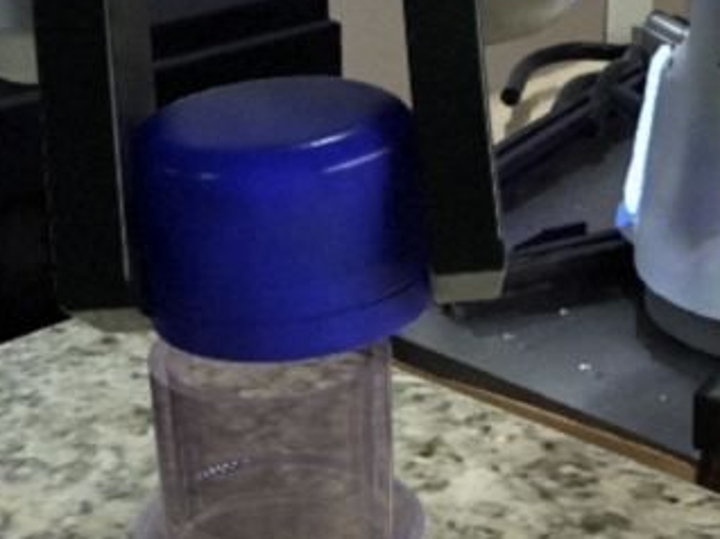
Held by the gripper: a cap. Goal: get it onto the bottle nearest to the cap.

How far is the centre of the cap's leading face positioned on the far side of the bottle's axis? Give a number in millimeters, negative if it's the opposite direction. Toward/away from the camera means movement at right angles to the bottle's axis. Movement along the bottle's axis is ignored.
2
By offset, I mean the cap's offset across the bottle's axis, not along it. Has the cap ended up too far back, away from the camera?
Yes
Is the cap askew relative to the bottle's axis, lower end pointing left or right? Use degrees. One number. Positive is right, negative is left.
5.2
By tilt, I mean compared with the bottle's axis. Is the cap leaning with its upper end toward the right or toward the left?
Its upper end is leaning toward the left.
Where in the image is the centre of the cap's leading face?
(295, 300)
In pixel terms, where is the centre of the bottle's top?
(270, 351)
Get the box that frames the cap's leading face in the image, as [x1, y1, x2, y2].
[151, 244, 439, 364]
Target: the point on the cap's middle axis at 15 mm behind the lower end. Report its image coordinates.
(274, 160)
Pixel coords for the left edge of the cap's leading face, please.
(151, 318)
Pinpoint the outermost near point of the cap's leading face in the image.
(300, 362)
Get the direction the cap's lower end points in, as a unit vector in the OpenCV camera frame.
[0.08, 0.85, 0.52]
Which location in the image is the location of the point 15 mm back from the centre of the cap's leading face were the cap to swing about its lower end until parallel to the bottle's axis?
(288, 158)
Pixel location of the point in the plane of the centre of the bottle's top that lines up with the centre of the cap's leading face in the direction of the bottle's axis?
(297, 342)
